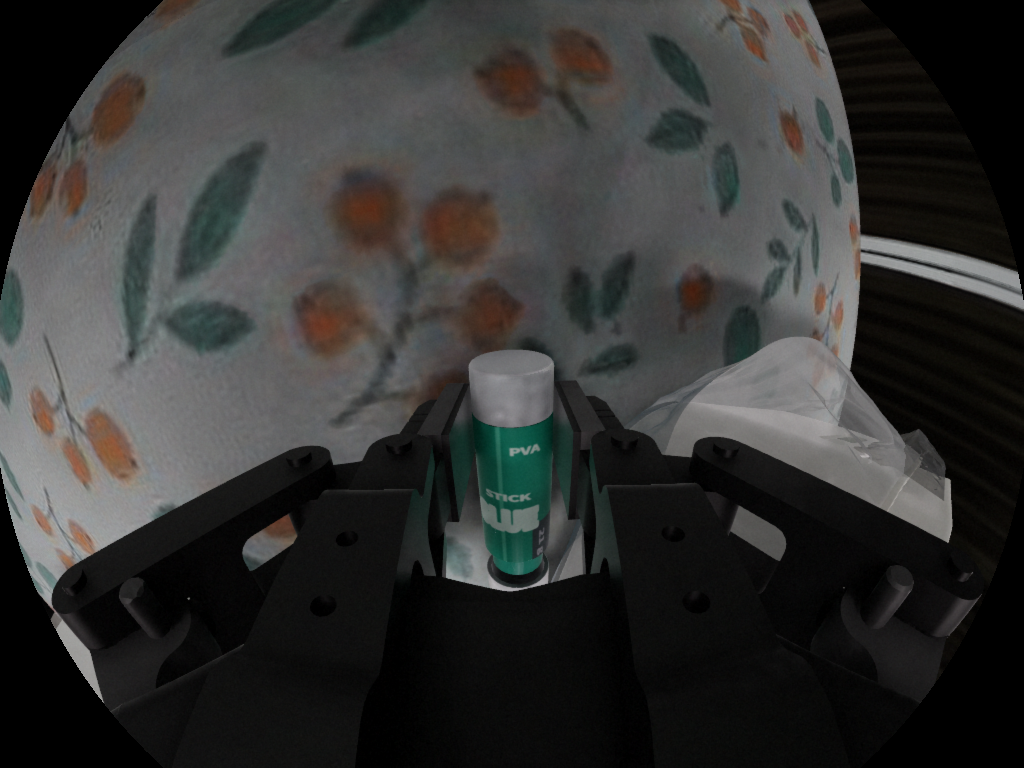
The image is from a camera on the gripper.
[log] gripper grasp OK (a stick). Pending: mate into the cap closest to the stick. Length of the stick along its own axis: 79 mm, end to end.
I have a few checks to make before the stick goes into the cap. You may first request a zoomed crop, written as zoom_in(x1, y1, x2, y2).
zoom_in(400, 350, 660, 610)
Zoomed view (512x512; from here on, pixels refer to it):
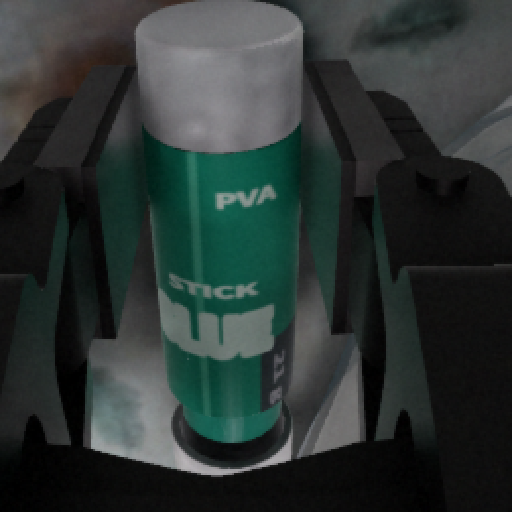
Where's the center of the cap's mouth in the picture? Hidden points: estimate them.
x=232, y=421
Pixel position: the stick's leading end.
x=231, y=406
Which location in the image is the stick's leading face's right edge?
x=280, y=403
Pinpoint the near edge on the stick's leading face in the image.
x=233, y=443
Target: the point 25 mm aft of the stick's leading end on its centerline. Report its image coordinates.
x=228, y=315
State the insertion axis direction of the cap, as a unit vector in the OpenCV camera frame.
[0.04, 0.93, 0.36]
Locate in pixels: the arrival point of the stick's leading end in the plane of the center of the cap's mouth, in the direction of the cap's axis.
x=232, y=414
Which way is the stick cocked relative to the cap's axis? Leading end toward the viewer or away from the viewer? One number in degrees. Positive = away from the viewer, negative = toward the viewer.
1
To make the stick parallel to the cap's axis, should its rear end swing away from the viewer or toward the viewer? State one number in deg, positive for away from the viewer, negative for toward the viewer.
1
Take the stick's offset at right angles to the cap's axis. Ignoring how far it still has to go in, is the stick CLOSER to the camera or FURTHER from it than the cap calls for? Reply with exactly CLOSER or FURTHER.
FURTHER
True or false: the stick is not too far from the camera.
False
